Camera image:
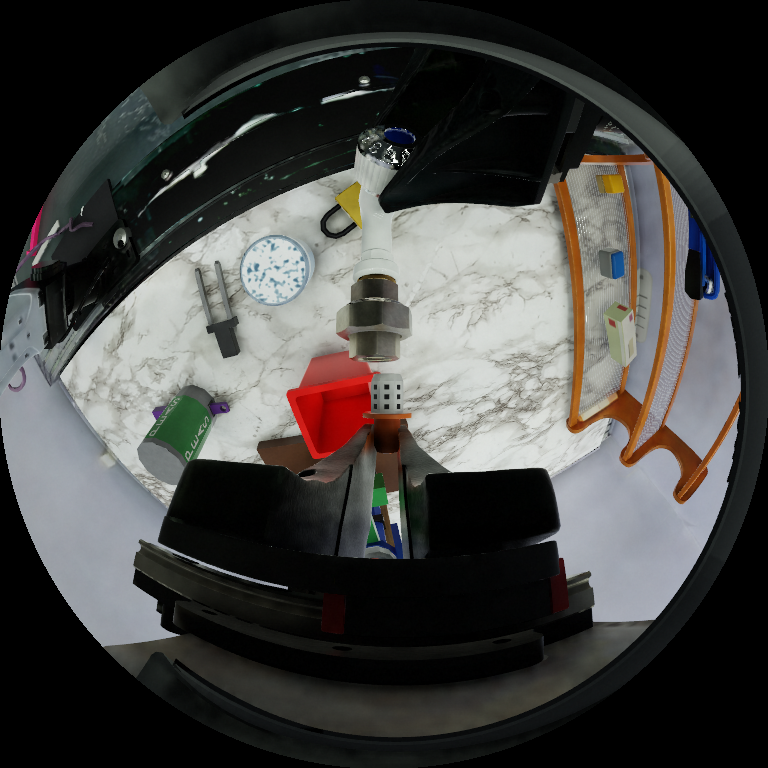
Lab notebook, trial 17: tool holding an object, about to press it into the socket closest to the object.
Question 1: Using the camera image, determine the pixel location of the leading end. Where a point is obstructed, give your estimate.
[387, 374]
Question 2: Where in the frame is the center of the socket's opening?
[374, 359]
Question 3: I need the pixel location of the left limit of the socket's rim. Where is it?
[357, 359]
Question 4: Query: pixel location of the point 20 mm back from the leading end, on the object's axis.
[387, 411]
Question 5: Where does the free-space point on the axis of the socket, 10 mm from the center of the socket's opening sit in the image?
[374, 378]
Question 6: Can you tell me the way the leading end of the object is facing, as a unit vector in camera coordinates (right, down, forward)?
[0.00, -1.00, 0.03]
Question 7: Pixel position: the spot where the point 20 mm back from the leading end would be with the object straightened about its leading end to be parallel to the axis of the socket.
[387, 411]
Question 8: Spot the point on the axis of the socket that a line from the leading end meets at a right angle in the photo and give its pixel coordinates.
[374, 374]
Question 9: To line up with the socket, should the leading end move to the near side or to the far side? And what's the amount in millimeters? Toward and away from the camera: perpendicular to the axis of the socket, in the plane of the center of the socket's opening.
Unclear from this view: probably between 7.0 mm to the near side and 10.0 mm to the far side. I'd look again from closer, or from another side.
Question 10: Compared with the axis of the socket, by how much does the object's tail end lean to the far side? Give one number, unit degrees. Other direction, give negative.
0
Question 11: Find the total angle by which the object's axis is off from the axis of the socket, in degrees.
1
